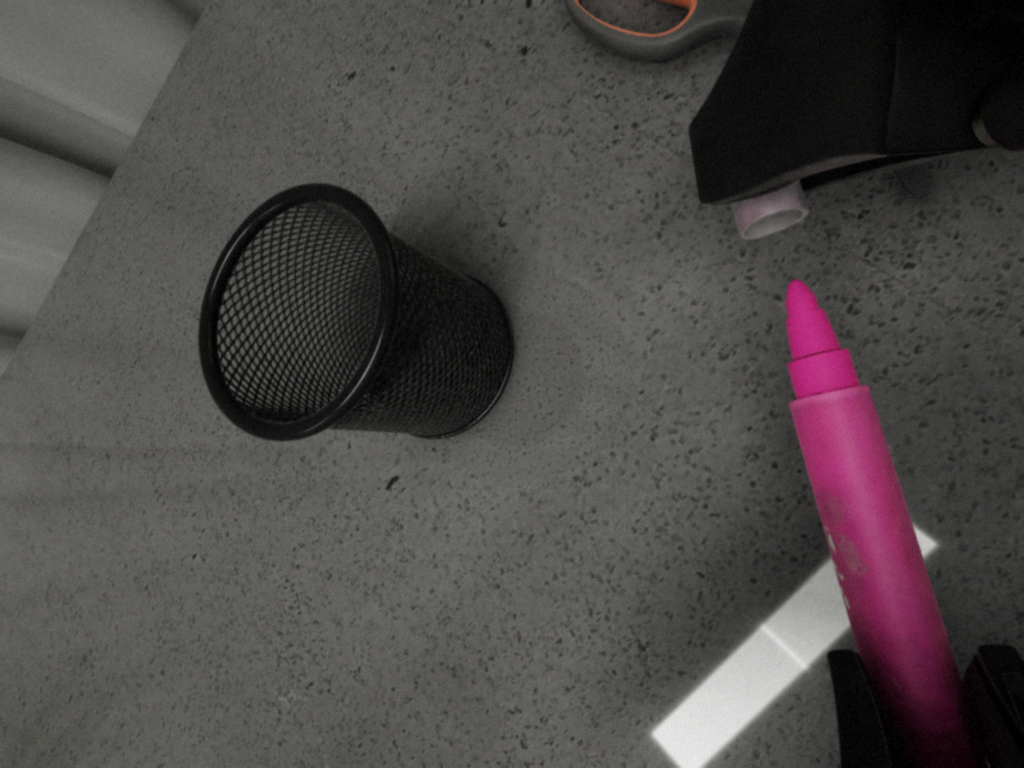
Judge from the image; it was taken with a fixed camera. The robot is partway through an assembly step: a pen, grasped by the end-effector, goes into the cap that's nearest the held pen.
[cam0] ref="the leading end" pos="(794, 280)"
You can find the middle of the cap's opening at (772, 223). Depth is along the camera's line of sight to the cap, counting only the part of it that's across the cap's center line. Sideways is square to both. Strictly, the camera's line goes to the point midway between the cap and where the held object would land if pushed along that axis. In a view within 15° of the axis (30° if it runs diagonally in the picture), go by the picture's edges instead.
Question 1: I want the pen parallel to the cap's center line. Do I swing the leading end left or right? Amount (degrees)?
0 deg
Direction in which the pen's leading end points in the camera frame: [-0.19, -0.97, 0.16]
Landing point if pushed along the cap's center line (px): (773, 211)
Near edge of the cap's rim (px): (769, 215)

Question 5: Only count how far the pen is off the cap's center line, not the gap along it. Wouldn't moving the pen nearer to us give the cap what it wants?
No

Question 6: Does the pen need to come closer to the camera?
No.
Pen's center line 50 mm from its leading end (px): (864, 515)
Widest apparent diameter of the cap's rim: 61 px
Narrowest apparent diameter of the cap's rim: 17 px
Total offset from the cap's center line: 8.1 mm
